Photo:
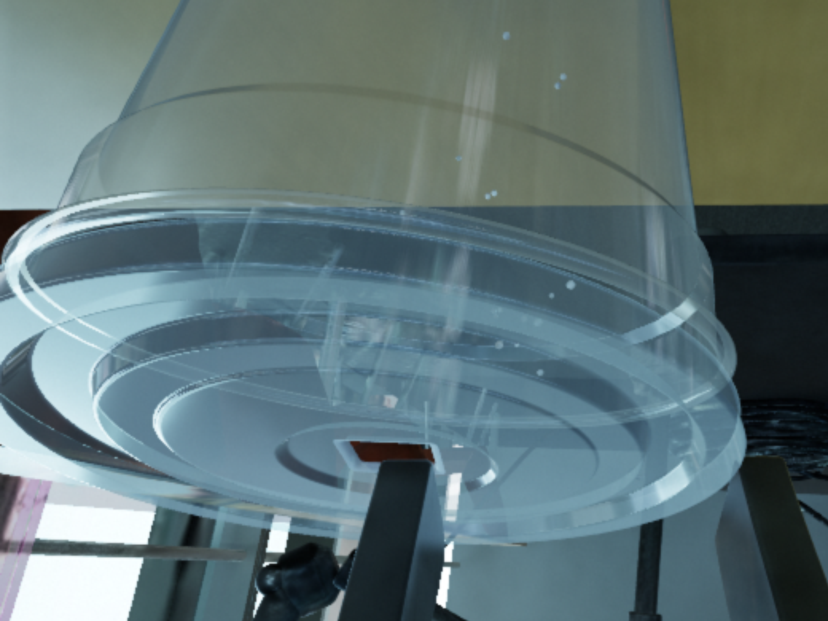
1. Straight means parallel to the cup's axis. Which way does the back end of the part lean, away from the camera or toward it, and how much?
Toward the camera, 11 degrees.

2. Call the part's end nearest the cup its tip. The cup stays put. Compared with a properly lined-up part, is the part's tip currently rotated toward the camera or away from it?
The tip is rotated 11° away from the camera.

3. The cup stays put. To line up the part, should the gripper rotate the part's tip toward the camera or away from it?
Rotate the tip 11° toward the camera.

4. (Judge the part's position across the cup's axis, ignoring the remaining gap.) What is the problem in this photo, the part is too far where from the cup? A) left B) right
A

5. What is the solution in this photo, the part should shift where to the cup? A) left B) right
B
